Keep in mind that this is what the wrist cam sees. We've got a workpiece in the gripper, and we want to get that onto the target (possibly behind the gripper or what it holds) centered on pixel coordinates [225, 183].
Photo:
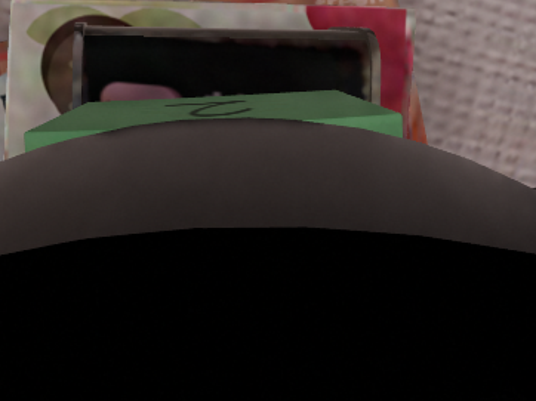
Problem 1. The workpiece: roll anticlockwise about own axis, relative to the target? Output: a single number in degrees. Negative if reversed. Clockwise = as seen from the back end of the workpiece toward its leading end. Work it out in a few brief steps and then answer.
Across its leading end, its midline runs from [93, 224] to [341, 212]
Matched to the target, that would run from [93, 216] to [341, 220]
So it's rolled about 4° anticlockwise
So: 4
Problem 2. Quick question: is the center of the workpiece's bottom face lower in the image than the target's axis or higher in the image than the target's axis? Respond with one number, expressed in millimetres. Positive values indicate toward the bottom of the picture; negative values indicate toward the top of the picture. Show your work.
Leading end at [217, 220], target at [225, 183]
Gap along the axis ≈ 8.5 mm
Pushed straight on, it lands at [215, 212]
Its miss has a component of 29.7 px toward the bottom of the picture
Scale that way ≈ 3.37 px/mm
Offset = 29.7 / 3.37 = 8.8 mm
So: 8.8
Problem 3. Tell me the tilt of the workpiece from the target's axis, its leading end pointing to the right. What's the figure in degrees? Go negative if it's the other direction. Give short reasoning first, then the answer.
Leading end at [217, 220]
10 mm back along its center line: [218, 229]
If it were straight, that would be at [220, 229]
The difference has a component of 2.1 px to the left
At about 3.8 px/mm, that's 2.1 / 3.8 = 0.6 mm
Its back end leans asin(0.6 / 10) = 3° that way, so its leading end points to the right
So: 3
